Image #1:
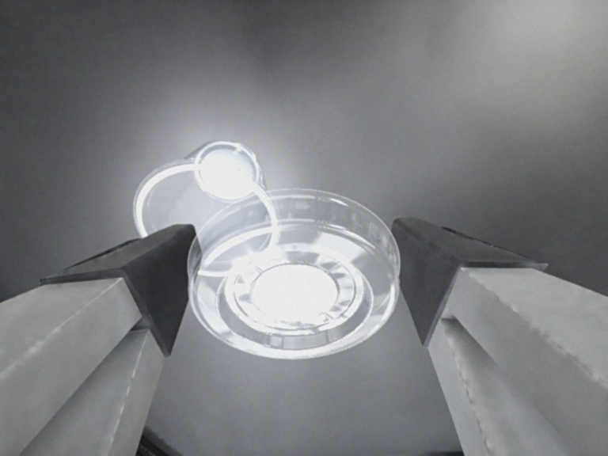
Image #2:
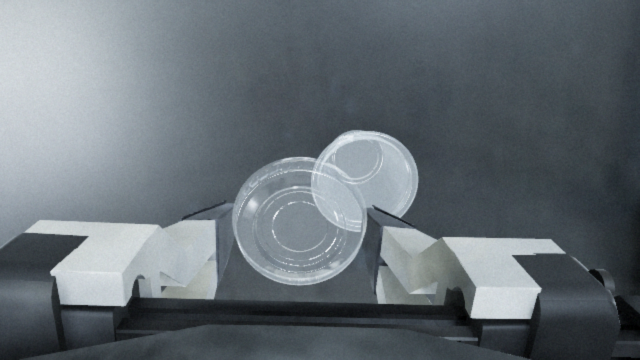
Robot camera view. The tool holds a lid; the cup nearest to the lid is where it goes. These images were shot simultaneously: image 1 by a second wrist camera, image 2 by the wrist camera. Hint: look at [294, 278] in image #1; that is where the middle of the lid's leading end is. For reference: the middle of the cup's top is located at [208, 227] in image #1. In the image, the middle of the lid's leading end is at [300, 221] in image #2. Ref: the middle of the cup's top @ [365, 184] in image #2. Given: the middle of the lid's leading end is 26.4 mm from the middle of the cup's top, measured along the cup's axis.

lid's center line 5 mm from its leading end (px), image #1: [295, 296]
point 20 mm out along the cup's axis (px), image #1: [192, 276]
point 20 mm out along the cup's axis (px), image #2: [371, 204]
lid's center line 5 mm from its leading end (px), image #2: [300, 227]
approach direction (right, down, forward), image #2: [-0.03, -0.35, 0.94]
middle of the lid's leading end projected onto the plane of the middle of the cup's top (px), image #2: [300, 192]
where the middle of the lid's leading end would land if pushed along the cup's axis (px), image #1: [294, 212]
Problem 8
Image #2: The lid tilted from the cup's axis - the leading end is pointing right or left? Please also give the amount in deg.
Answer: 0°
